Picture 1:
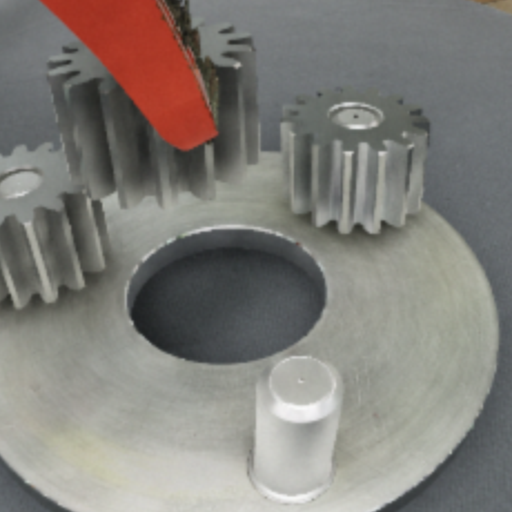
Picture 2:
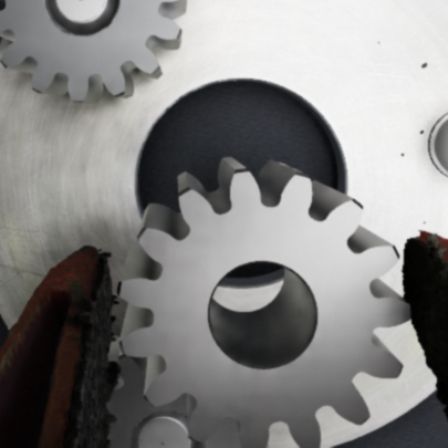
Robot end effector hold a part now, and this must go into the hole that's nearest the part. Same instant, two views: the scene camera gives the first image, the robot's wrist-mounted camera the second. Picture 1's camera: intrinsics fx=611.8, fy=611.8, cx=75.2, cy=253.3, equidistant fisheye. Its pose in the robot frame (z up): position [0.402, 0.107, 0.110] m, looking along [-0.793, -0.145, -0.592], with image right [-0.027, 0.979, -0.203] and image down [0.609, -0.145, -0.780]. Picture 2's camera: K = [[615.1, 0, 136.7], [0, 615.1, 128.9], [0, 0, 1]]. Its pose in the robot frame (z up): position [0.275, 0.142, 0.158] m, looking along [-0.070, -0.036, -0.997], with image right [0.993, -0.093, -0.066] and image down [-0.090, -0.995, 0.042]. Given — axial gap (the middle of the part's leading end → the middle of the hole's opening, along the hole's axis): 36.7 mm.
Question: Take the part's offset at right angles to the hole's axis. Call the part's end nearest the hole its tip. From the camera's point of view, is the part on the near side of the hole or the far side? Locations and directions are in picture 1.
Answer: The far side.

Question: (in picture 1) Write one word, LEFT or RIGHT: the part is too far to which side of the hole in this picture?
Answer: LEFT

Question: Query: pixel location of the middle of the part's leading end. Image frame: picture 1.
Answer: [163, 156]

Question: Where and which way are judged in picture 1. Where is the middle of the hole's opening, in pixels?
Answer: [226, 286]

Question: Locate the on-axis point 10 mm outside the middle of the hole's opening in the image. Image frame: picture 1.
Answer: [224, 255]

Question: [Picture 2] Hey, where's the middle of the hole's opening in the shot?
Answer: [240, 184]

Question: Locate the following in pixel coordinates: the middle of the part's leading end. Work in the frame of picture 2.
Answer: [242, 270]

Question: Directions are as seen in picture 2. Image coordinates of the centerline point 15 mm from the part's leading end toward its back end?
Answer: [253, 294]

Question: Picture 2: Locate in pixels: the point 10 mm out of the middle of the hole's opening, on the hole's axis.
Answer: [244, 189]

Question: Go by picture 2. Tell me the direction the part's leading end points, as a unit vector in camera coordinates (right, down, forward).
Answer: [0.06, -0.02, 1.00]

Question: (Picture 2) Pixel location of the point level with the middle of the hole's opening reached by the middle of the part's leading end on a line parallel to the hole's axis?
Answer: [227, 230]

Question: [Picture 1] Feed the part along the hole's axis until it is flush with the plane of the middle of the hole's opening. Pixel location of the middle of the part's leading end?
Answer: [181, 282]

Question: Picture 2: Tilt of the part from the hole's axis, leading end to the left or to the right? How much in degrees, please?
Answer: 0°

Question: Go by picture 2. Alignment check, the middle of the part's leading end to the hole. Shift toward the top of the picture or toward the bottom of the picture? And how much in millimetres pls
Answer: 11 mm up
